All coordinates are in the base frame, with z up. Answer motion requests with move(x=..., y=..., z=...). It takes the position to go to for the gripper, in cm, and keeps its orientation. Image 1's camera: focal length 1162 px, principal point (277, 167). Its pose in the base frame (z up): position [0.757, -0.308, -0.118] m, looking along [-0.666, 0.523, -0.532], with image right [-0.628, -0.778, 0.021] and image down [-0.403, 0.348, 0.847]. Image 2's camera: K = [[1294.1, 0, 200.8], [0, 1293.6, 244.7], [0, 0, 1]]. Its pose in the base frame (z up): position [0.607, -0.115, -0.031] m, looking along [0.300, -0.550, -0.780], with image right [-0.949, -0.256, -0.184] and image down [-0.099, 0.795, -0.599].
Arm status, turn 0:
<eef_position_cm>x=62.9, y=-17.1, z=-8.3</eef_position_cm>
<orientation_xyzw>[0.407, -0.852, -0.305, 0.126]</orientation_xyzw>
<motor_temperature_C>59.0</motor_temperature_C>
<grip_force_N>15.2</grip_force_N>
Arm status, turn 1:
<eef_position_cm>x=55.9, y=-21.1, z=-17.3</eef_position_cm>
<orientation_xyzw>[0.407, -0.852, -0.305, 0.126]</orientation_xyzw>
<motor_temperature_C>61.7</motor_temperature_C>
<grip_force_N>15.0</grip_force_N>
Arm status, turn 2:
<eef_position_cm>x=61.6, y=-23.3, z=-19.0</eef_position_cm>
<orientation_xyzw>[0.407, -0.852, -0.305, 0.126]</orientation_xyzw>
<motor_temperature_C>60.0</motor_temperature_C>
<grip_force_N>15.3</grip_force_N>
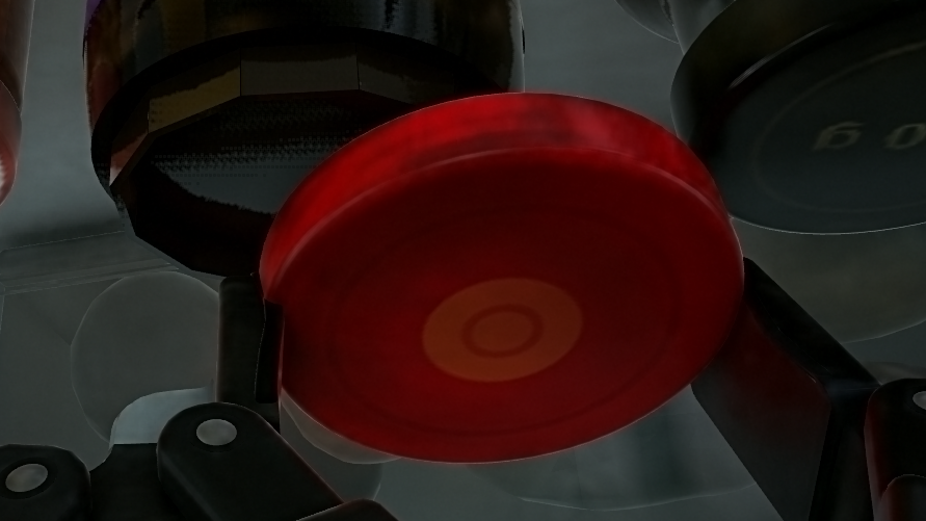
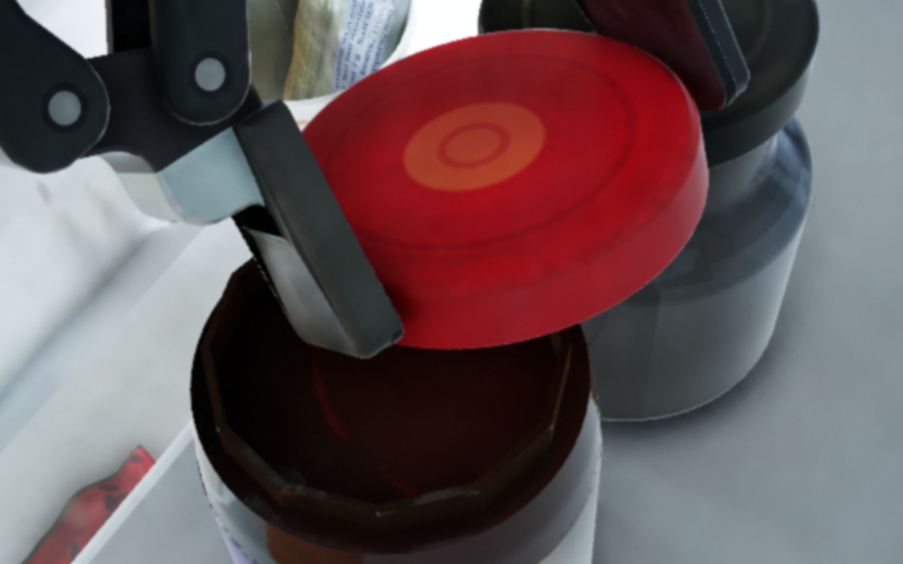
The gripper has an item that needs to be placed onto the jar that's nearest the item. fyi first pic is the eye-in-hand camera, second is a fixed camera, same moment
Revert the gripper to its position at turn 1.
move(x=55.9, y=-21.1, z=-17.3)
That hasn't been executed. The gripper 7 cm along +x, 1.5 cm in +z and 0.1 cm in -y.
move(x=68.6, y=-23.4, z=-17.5)
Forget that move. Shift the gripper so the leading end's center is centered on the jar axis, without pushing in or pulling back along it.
move(x=63.0, y=-21.2, z=-19.0)
